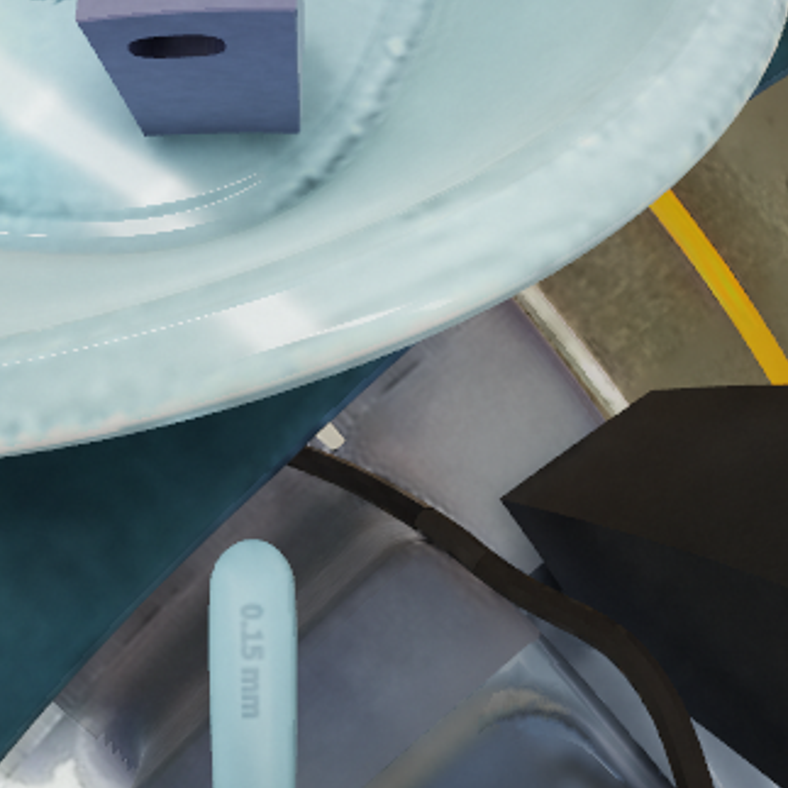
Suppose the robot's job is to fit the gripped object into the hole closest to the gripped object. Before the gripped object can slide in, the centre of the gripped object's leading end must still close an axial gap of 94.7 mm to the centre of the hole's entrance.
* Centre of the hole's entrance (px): (176,46)
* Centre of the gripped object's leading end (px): (252,539)

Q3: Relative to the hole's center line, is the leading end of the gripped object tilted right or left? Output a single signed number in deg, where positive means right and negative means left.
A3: 0.0

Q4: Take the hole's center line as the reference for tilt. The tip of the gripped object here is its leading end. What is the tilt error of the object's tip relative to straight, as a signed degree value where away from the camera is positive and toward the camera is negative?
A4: +14.2°
